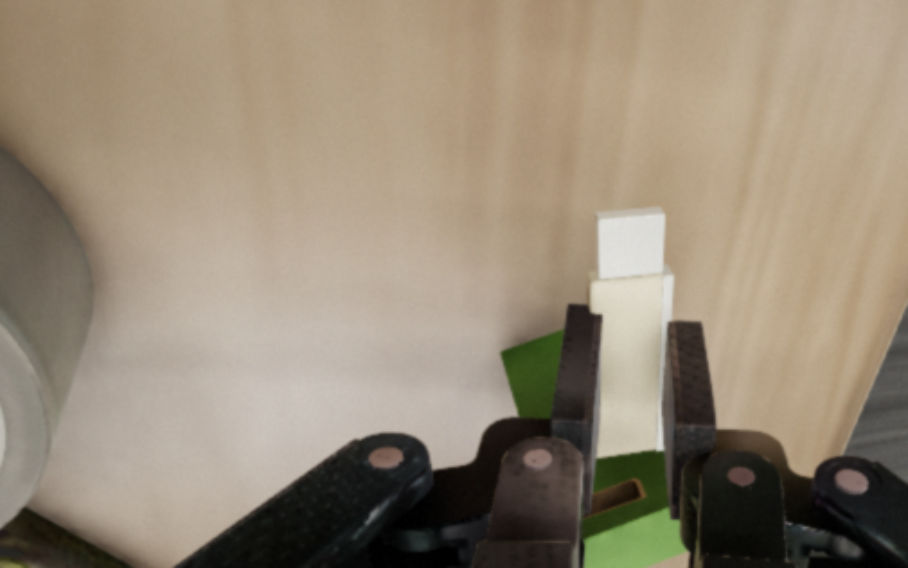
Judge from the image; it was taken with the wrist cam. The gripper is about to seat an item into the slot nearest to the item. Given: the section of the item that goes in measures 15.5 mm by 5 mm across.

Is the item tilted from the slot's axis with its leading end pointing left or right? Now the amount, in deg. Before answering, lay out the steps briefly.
Leading end at [627, 448]
50 mm back along its center line: [629, 241]
If it were straight, that would be at [567, 260]
The difference has a component of 65.5 px right
At about 5.64 px/mm, that's 65.5 / 5.64 = 11.6 mm
Its back end leans asin(11.6 / 50) = 13° that way, so its leading end points left
=> 13° left
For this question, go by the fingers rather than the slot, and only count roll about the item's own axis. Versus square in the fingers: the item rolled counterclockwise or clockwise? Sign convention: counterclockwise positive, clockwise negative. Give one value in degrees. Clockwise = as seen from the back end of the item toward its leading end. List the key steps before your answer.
Across its leading end, its midline runs from [592, 453] to [662, 443]
Square in the fingers, that would run from [591, 447] to [663, 449]
So it's rolled about 14° counterclockwise
=> 14
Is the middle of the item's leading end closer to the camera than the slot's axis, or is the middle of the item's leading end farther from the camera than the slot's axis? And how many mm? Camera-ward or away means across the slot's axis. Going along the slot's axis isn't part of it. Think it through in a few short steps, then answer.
Leading end at [627, 448], slot at [605, 500]
Gap along the axis ≈ 18.4 mm
Pushed straight in, it lands at [644, 501]
Its miss has a component of 13.5 px closer to the camera
Scale that way ≈ 3.32 px/mm
Offset = 13.5 / 3.32 = 4.1 mm
=> 4.1 mm closer
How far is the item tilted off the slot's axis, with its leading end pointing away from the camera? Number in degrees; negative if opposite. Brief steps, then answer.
If it were straight, the item would be seen about 44° from end-on
It's seen about 47° from end-on
Its back end leans 47 - 44 = 3° farther from the camera, so its leading end points closer to the camera
=> -3
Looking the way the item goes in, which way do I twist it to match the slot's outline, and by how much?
Counterclockwise, 3°
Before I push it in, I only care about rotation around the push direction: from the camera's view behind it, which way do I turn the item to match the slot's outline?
Counterclockwise
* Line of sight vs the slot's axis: 41°
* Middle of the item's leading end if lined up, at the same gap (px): [586, 448]
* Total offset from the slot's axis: 9.4 mm
